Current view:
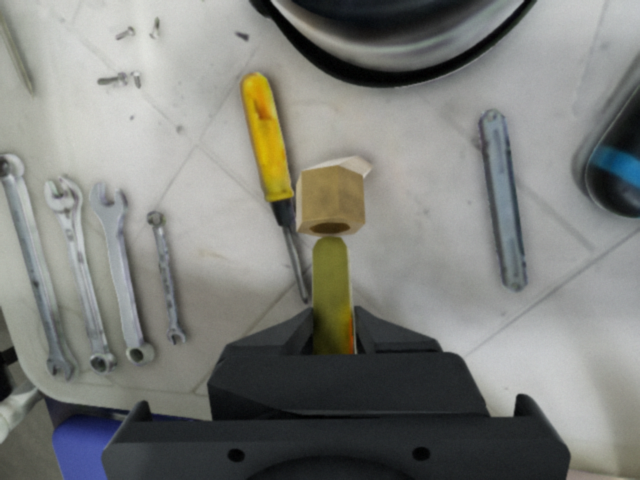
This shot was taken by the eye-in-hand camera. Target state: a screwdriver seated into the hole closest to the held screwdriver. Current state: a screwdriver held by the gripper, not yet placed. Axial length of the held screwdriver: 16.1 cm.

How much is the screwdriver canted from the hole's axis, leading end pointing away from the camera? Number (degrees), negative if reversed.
5
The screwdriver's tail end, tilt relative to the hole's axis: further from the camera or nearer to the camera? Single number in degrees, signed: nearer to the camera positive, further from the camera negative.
5
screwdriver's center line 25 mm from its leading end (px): [331, 285]
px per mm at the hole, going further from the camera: 0.5
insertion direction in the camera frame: [-0.02, -0.97, 0.26]
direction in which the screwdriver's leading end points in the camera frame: [-0.02, -0.94, 0.33]
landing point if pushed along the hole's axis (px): [329, 229]
